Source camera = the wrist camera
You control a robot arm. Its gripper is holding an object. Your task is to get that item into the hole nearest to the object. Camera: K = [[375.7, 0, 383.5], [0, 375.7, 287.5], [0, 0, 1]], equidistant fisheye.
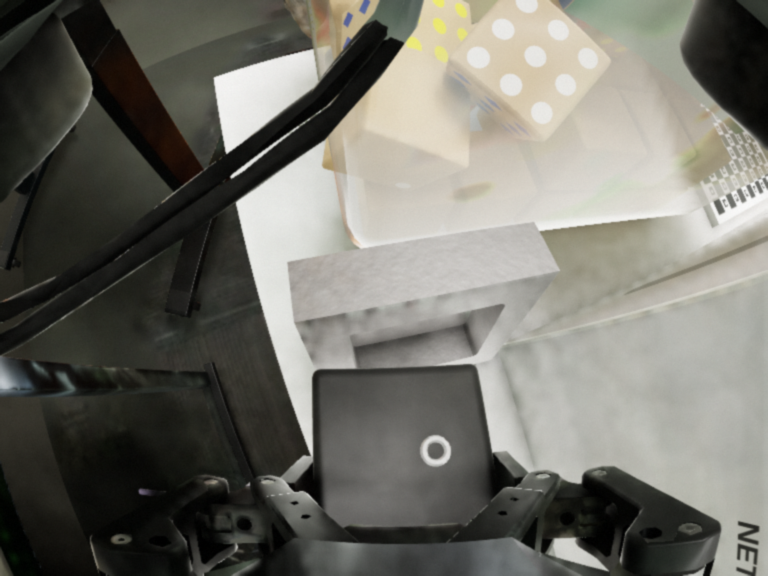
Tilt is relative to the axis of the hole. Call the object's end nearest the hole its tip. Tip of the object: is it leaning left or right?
Right.
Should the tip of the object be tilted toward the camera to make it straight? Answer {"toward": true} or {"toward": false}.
{"toward": true}
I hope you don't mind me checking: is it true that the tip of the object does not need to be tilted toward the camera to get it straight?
No
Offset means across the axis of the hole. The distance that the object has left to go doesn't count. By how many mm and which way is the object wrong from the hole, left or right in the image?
23.2 mm left
